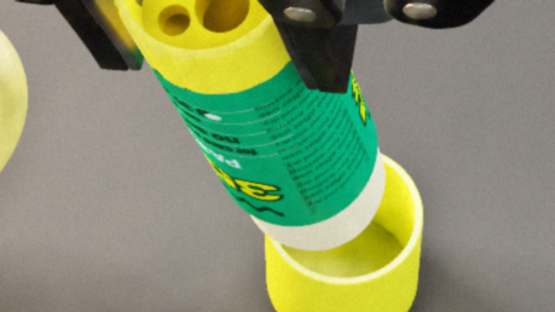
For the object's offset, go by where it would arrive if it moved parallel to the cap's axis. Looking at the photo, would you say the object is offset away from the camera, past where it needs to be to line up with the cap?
No

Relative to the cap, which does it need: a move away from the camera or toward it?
away

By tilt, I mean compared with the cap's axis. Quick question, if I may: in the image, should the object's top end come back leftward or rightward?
It should come back 9.4° rightward.

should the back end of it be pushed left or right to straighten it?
right

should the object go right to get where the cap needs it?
yes

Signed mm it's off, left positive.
5 mm

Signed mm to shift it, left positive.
-5 mm

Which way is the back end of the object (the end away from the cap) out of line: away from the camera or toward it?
Toward it

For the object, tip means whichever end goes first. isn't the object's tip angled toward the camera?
no

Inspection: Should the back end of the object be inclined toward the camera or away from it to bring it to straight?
The back end should be inclined 10.3° away from the camera.
